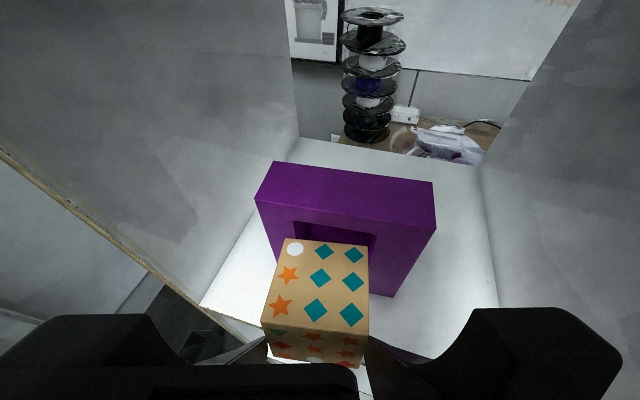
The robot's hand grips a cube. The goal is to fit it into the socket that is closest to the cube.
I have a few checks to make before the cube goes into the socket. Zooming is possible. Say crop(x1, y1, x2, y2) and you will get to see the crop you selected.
crop(230, 160, 430, 360)
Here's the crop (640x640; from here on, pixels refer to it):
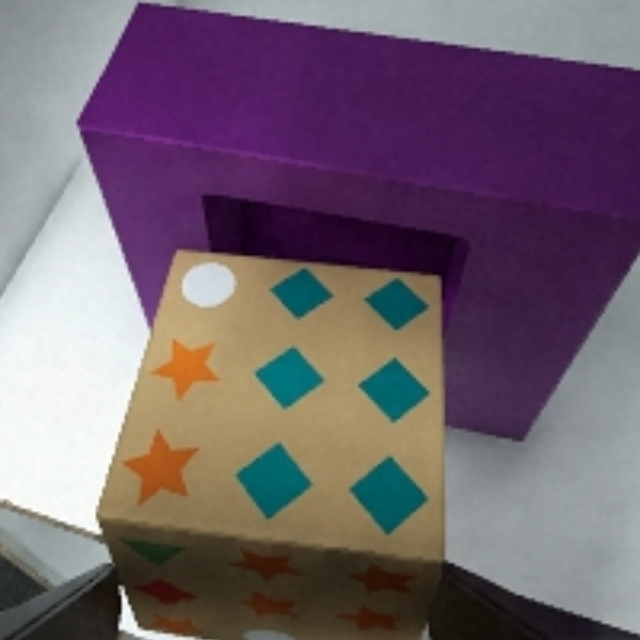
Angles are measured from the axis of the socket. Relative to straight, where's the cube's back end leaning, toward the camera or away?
It's leaning toward the camera.
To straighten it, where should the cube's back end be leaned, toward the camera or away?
It should be leaned away from the camera.
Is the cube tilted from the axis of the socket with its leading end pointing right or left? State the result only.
left
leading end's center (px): [305, 334]
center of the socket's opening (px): [329, 282]
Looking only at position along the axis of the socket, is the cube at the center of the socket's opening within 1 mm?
no
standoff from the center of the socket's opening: 15.3 mm
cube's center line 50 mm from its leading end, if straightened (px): [253, 565]
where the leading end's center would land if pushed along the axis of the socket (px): [317, 278]
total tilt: 10.5°
